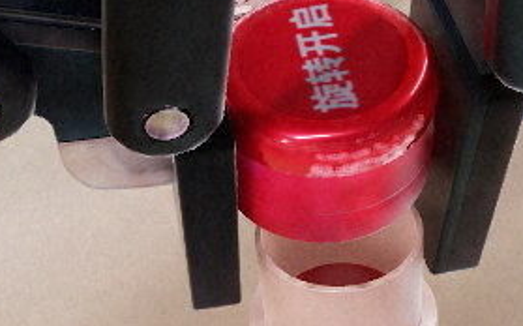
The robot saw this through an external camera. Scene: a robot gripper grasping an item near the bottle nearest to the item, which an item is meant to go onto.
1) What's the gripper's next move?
Swing the item's top 2° left and 11° to the far side, pivoting on its lower end. Move the item 2 mm right and 2 mm to the near side. Then guide it straight on.
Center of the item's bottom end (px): (321, 159)
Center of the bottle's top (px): (338, 228)
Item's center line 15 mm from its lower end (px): (322, 81)
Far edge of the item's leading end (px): (319, 84)
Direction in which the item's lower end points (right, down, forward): [0.09, 0.62, 0.78]
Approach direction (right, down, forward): [0.11, 0.75, 0.65]
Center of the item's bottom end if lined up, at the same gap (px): (335, 167)
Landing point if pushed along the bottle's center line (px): (324, 220)
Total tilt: 11°
